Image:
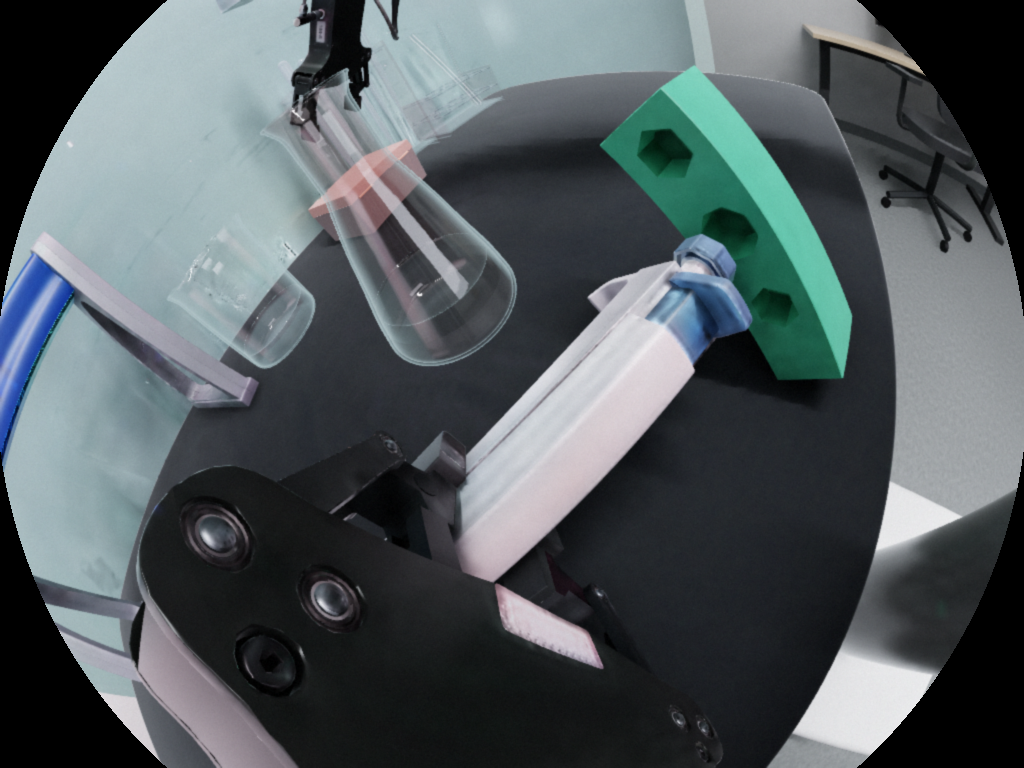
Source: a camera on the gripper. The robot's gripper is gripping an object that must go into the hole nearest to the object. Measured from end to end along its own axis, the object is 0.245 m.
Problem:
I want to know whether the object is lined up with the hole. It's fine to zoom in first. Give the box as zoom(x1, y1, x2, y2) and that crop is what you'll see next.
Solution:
zoom(530, 170, 820, 460)
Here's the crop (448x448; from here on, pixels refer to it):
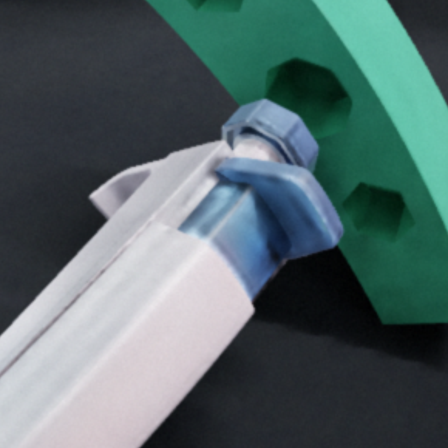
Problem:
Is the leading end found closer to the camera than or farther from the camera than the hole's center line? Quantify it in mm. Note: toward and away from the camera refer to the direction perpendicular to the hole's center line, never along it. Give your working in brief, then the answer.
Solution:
Leading end at [279, 137], hole at [307, 99]
Gap along the axis ≈ 15.6 mm
Pushed straight in, it lands at [300, 93]
Its miss has a component of 2.3 px closer to the camera
Scale that way ≈ 3.61 px/mm
Offset = 2.3 / 3.61 = 0.6 mm
Answer: Closer, 0.6 mm
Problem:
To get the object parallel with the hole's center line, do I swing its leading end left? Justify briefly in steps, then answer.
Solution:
Leading end at [279, 137]
50 mm back along its center line: [116, 331]
If it were straight, that would be at [162, 347]
The difference has a component of 49.9 px left
At about 6.48 px/mm, that's 49.9 / 6.48 = 7.7 mm
Its rear end leans asin(7.7 / 50) = 9° that way, so its leading end points right
Answer: Yes
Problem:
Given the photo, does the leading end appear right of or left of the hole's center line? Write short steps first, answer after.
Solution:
Leading end at [279, 137], hole at [307, 99]
Gap along the axis ≈ 15.6 mm
Pushed straight in, it lands at [300, 93]
Its miss has a component of 9.0 px left
Scale that way ≈ 4.82 px/mm
Offset = 9.0 / 4.82 = 1.9 mm
Answer: Left
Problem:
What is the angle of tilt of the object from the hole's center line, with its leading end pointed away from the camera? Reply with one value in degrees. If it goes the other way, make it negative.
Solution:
-8
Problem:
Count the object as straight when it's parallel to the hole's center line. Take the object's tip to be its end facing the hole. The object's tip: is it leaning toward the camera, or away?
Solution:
toward
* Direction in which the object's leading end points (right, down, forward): [0.69, -0.73, 0.03]
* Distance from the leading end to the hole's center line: 2.0 mm
